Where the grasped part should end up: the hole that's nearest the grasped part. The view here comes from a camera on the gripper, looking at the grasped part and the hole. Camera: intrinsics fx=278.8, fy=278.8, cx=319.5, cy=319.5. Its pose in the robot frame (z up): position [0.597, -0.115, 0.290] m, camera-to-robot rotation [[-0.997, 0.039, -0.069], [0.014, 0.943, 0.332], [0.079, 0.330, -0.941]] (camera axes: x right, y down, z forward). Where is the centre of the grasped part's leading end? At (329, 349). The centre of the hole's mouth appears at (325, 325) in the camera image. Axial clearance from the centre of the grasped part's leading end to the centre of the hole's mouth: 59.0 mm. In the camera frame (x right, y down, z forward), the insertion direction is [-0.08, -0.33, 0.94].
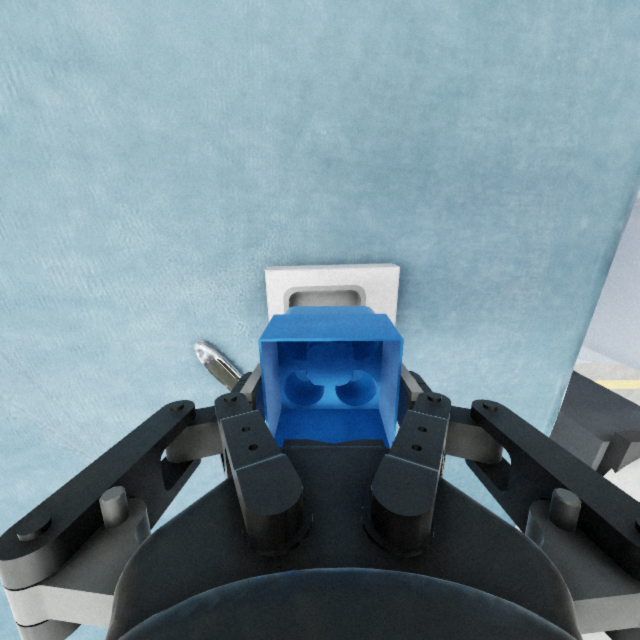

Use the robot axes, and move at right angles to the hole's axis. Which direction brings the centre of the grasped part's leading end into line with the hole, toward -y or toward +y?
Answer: +y

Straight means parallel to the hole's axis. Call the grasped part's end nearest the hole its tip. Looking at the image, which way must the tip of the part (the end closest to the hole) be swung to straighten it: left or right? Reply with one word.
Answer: left

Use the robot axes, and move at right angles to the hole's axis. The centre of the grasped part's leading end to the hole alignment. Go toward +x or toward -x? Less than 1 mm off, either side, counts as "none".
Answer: -x

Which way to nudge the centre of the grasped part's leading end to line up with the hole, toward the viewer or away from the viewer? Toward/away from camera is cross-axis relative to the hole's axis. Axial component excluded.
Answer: away

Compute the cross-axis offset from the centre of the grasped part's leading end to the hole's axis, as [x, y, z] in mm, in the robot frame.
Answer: [-2.9, 5.2, 0.0]

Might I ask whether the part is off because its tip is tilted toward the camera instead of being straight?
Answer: No

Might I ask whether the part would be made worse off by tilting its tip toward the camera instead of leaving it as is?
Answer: No

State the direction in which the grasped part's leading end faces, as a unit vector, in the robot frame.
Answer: [-0.10, 0.01, -0.99]

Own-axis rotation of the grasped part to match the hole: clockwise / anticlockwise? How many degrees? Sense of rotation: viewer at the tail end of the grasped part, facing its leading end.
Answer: 0 deg

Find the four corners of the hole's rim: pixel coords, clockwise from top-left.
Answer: (288, 291), (361, 289), (358, 355), (291, 358)

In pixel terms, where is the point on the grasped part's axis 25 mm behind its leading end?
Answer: (329, 367)

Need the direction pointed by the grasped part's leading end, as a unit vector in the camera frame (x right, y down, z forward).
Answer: [0.02, -0.32, 0.95]

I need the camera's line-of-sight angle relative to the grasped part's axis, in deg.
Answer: 25 deg

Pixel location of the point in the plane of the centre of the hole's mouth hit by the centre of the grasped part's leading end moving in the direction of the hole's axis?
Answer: (321, 319)
